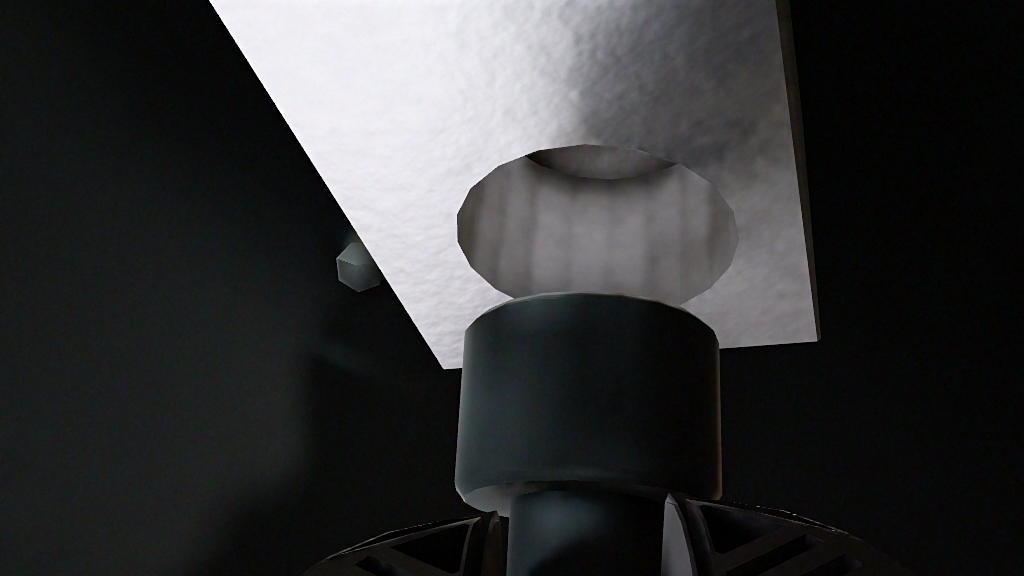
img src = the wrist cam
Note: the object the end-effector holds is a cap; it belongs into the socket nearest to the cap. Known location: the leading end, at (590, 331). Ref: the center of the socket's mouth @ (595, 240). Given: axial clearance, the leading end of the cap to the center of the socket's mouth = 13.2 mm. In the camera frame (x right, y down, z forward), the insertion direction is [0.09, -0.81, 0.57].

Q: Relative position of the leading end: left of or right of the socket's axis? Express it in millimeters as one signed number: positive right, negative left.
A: 0.0
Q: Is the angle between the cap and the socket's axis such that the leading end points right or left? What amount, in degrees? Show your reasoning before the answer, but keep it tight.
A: Leading end at (590, 331)
10 mm back along its center line: (587, 453)
If it were straight, that would be at (584, 442)
The difference has a component of 4.3 px right
At about 13.1 px/mm, that's 4.3 / 13.1 = 0.3 mm
Its tail end leans asin(0.3 / 10) = 2° that way, so its leading end points left
Answer: left, 2°
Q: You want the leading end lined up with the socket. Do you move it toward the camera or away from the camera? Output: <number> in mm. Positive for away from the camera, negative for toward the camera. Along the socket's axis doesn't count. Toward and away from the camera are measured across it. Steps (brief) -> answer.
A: Leading end at (590, 331), socket at (595, 240)
Gap along the axis ≈ 13.2 mm
Pushed straight in, it lands at (598, 205)
Its miss has a component of 35.2 px toward the camera
Scale that way ≈ 6.99 px/mm
Offset = 35.2 / 6.99 = 5.0 mm
Answer: 5.0
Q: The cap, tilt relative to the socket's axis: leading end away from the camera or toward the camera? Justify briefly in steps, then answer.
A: If it were straight, the cap would be seen about 57° from end-on
It's seen about 71° from end-on
Its tail end leans 71 - 57 = 14° away from the camera, so its leading end points toward the camera
Answer: toward
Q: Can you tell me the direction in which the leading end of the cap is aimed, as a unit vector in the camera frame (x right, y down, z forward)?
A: [0.05, -0.93, 0.36]
